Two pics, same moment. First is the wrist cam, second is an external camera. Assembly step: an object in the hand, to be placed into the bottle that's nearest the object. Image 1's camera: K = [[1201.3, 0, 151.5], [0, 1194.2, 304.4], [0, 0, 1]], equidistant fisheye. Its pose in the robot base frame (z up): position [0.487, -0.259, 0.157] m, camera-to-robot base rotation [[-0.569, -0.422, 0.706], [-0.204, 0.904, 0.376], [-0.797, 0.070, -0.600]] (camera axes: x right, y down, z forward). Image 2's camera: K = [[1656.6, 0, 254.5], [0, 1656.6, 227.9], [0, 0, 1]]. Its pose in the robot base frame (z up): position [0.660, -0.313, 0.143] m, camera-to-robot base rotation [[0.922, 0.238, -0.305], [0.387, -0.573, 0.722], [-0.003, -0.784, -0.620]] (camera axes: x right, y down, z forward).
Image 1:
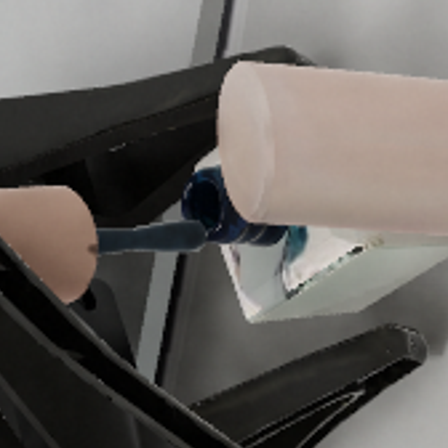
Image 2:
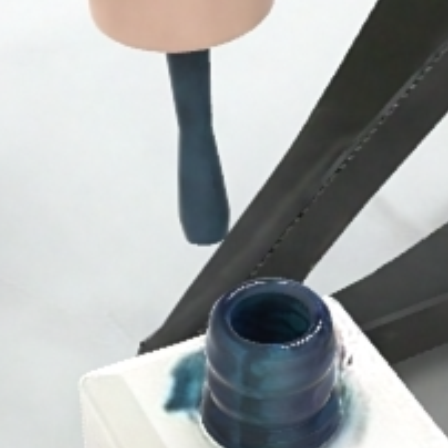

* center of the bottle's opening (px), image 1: (202, 205)
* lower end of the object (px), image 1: (201, 234)
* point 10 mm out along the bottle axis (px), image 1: (149, 206)
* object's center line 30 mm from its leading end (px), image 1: (30, 246)
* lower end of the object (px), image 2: (206, 240)
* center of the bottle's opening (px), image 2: (270, 313)
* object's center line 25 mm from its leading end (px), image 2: (182, 4)
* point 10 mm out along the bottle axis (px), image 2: (271, 228)
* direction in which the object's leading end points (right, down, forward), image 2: [0.06, 0.79, 0.61]
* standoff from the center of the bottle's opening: 5.2 mm
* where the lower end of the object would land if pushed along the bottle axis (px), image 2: (208, 282)
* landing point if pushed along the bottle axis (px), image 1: (228, 233)
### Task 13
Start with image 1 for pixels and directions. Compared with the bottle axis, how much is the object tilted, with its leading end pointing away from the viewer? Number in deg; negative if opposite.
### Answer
+3.5
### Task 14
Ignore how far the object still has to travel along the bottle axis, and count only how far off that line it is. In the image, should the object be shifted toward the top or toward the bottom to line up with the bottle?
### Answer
Toward the top
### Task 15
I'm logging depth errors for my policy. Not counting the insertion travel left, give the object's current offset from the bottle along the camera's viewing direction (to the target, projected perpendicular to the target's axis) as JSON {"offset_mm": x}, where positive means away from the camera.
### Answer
{"offset_mm": -5.9}
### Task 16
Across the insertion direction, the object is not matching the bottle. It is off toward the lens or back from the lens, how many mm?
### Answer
Toward the lens, 5.9 mm.
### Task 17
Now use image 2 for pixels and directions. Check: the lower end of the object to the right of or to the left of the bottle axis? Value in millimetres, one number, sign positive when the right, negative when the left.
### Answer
-5.9
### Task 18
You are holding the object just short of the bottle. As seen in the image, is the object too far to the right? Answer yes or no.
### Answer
No
